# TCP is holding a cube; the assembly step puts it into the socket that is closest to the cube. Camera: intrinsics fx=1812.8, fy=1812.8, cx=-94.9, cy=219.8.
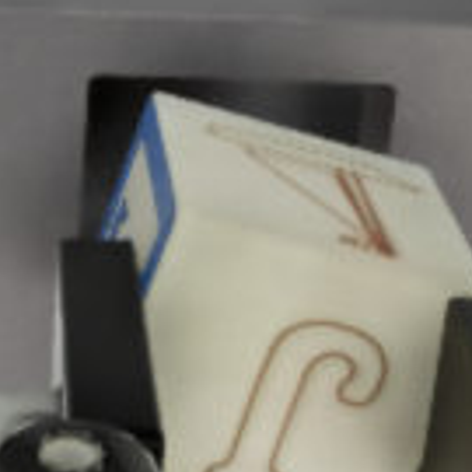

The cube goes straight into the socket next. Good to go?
No. Roll the cube 15 degrees counterclockwise, as seen from its back end. Then slide it straight in.
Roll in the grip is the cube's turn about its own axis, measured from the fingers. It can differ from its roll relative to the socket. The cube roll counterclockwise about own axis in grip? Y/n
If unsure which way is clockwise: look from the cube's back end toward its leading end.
no
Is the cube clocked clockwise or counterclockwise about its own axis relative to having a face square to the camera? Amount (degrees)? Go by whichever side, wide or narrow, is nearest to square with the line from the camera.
clockwise, 34 degrees
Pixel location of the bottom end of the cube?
[240, 252]
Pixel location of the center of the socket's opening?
[229, 218]
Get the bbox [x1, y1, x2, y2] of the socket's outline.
[71, 74, 398, 354]
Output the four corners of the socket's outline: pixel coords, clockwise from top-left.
[88, 74], [398, 84], [361, 354], [71, 343]
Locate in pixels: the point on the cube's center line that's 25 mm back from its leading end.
[273, 370]
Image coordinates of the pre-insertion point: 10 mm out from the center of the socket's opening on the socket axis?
[241, 257]
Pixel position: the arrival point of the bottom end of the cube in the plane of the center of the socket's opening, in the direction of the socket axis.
[231, 220]
